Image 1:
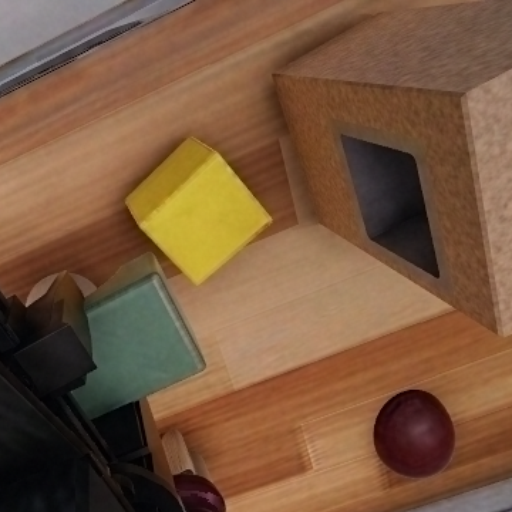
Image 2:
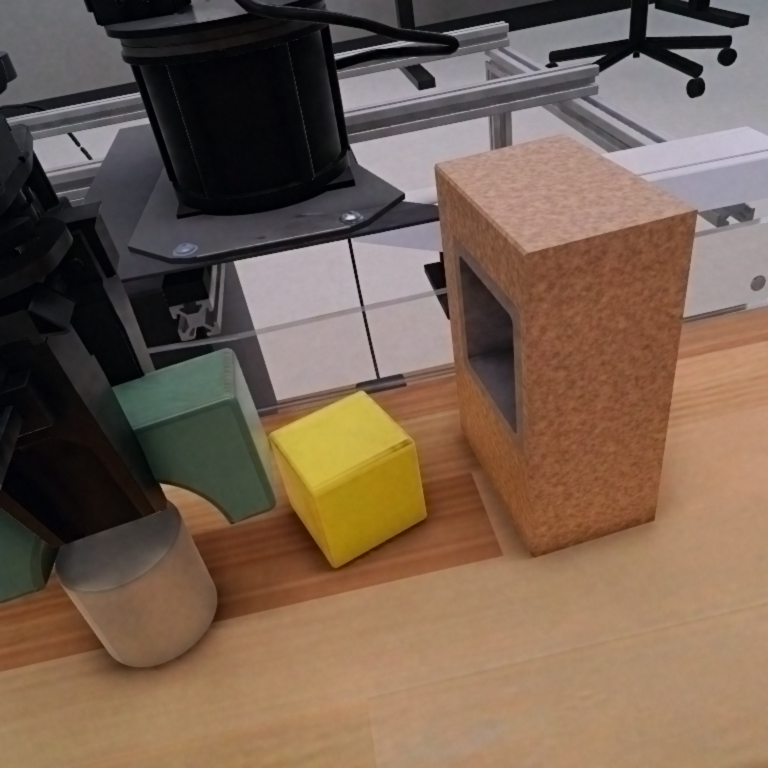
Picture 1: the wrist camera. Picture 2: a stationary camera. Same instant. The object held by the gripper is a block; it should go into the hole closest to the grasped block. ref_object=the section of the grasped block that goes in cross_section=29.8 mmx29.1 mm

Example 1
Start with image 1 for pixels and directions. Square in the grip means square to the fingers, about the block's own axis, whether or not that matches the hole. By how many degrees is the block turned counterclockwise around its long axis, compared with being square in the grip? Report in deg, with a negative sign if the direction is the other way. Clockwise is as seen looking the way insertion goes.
9
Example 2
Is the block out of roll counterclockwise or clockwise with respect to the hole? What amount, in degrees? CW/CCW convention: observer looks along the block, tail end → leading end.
11° counterclockwise
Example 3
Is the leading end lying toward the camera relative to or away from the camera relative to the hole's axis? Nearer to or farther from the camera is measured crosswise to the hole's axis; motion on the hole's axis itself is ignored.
Away
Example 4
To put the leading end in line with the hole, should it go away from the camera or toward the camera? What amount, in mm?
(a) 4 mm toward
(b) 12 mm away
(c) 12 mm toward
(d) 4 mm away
a
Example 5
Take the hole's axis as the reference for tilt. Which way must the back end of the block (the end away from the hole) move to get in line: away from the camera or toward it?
Toward it
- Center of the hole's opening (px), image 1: [387, 203]
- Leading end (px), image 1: [178, 305]
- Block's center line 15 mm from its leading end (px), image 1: [130, 329]
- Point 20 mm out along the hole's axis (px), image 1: [309, 242]
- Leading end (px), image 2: [255, 423]
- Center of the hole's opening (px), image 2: [487, 343]
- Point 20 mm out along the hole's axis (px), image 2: [405, 365]
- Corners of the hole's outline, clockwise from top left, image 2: [458, 253], [512, 318], [517, 436], [468, 361]
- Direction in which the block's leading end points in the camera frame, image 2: [0.95, -0.31, 0.10]
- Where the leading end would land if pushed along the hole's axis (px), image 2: [490, 359]
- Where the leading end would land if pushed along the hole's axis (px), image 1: [380, 205]
